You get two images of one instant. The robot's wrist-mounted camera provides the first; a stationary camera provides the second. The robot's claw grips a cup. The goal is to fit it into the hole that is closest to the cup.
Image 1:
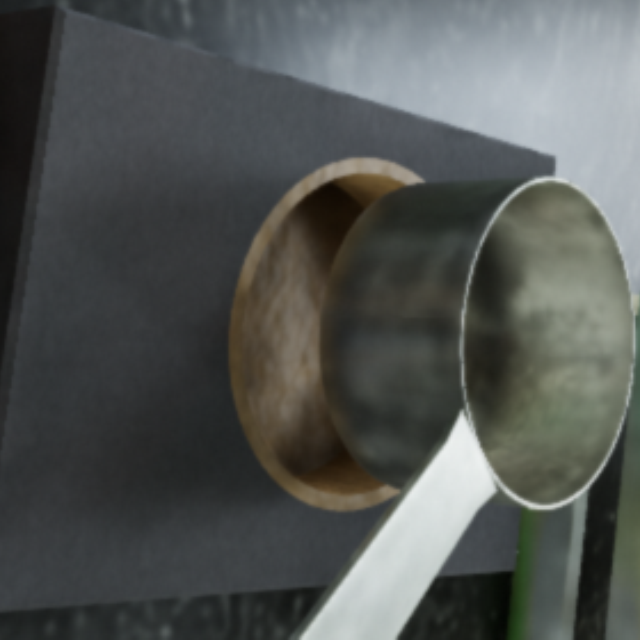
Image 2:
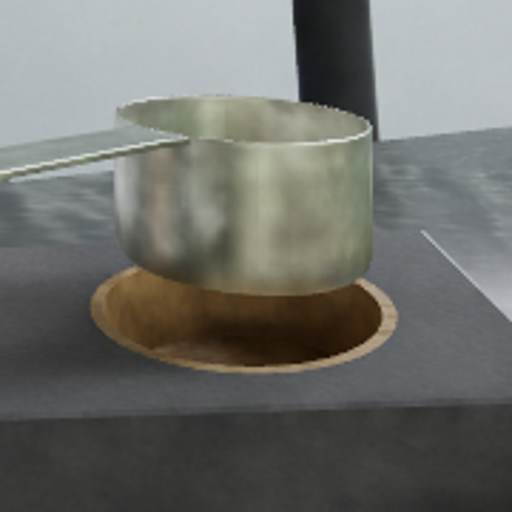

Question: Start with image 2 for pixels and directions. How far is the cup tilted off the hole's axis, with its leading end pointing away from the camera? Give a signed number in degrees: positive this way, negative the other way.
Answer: -3.7
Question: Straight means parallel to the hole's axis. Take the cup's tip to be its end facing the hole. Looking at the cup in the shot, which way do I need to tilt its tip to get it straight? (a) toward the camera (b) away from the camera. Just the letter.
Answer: b
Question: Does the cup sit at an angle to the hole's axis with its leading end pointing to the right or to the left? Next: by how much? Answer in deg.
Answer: Left, 3.9°
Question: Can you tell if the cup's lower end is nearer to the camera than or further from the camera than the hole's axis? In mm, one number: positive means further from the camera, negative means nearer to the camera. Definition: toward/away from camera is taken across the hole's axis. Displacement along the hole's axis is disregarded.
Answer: 0.5
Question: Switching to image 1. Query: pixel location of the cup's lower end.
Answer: (409, 335)
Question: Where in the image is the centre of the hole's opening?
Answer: (365, 332)
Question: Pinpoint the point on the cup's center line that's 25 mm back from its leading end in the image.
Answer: (563, 341)
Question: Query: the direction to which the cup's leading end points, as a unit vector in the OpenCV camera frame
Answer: [-0.79, 0.04, 0.61]
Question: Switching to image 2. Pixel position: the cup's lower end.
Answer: (240, 259)
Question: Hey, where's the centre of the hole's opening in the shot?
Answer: (238, 305)
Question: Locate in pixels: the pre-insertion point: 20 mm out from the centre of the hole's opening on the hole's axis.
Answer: (230, 187)
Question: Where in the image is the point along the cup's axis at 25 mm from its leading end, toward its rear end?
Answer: (240, 110)
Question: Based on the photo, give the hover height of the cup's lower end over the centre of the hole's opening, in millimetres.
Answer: 7.6 mm
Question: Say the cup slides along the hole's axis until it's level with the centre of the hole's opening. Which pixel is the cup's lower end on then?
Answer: (243, 304)
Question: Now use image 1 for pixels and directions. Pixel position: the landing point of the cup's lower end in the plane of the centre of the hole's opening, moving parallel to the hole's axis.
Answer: (370, 331)
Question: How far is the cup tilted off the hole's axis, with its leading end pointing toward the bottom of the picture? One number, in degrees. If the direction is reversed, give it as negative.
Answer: 3.0
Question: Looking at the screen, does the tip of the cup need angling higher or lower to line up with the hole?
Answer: Higher
